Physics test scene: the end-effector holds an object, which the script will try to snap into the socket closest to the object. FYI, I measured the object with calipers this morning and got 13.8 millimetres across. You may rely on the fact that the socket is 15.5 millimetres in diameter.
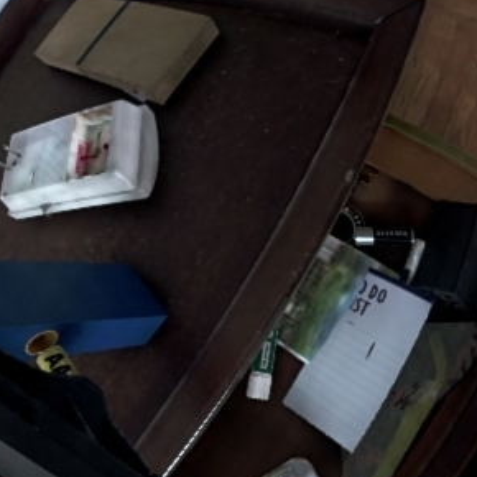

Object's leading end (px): (48, 353)
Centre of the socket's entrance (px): (42, 343)
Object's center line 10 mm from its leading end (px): (59, 370)
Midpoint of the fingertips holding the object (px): (79, 394)
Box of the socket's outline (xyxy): [27, 332, 56, 353]
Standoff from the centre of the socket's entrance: 5.8 mm
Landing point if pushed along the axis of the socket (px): (43, 344)
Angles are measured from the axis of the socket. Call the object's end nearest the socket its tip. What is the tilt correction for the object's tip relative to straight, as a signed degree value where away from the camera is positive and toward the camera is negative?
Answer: +8°
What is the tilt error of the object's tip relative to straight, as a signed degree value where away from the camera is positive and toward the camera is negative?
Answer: -8°
